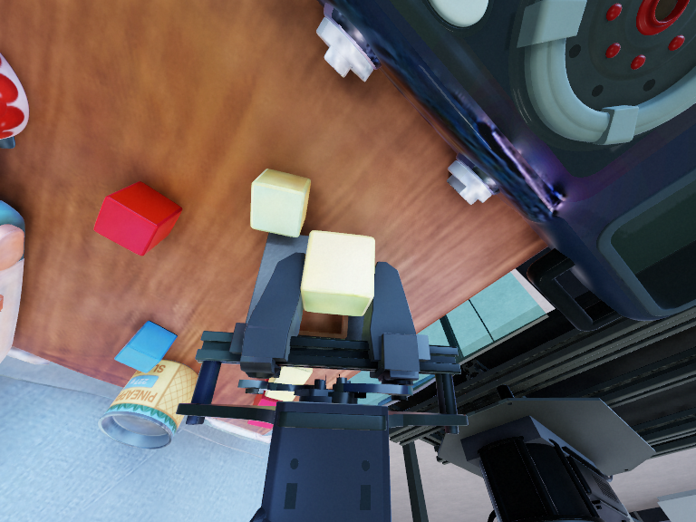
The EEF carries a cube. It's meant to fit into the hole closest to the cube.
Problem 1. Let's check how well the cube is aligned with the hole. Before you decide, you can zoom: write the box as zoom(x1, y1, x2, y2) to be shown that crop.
zoom(250, 210, 430, 390)
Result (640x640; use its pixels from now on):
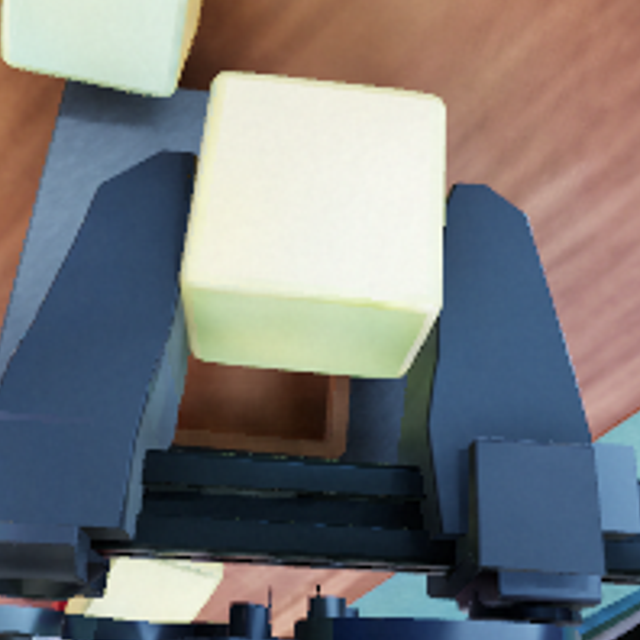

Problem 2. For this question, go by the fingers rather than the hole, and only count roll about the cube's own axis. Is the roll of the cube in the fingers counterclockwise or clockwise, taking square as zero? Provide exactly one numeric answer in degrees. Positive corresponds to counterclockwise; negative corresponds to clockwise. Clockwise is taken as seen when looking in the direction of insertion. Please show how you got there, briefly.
Across its leading end, its midline runs from (206, 265) to (407, 284)
Square in the fingers, that would run from (205, 267) to (407, 282)
So it's rolled about 2° clockwise
So: -2

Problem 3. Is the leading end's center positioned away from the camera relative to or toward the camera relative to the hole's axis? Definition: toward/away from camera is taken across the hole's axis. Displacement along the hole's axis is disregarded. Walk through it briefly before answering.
Leading end at (307, 274), hole at (235, 330)
Gap along the axis ≈ 17.6 mm
Pushed straight in, it lands at (301, 317)
Its miss has a component of 15.9 px away from the camera
Scale that way ≈ 5.93 px/mm
Offset = 15.9 / 5.93 = 2.7 mm
So: Away

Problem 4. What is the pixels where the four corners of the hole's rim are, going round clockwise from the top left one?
(149, 229), (344, 248), (330, 442), (112, 423)

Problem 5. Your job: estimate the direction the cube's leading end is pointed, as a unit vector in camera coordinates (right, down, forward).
[-0.09, 0.47, 0.88]

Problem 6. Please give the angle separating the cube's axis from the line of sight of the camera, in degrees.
23

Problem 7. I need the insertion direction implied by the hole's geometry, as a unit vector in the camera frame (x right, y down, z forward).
[-0.09, 0.48, 0.87]

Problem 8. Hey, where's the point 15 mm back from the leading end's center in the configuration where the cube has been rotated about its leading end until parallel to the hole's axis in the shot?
(313, 229)

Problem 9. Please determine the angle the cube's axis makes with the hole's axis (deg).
1
